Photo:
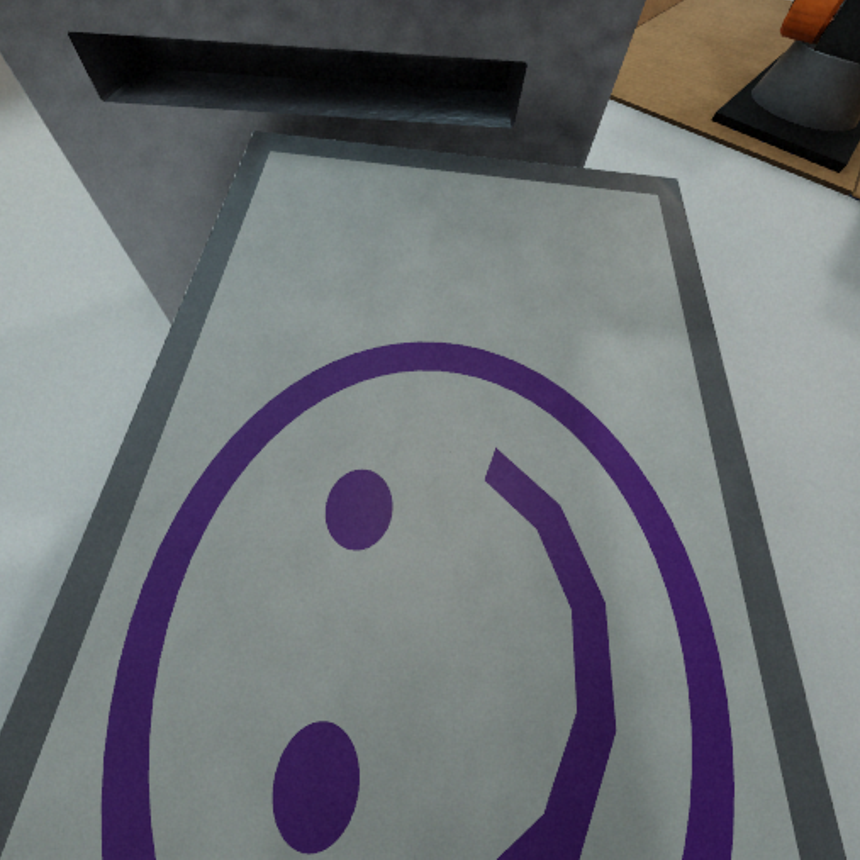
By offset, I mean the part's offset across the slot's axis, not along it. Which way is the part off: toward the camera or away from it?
Away from the camera, 4.7 mm.
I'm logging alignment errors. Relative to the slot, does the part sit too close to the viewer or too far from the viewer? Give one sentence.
It sits too far from the viewer.
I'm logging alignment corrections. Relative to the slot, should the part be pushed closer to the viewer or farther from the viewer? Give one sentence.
It should be pushed closer to the viewer.
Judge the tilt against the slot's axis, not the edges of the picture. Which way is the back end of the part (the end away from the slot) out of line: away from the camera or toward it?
Away from the camera
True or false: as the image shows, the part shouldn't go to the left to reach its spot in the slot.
False
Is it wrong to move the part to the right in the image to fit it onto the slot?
Yes
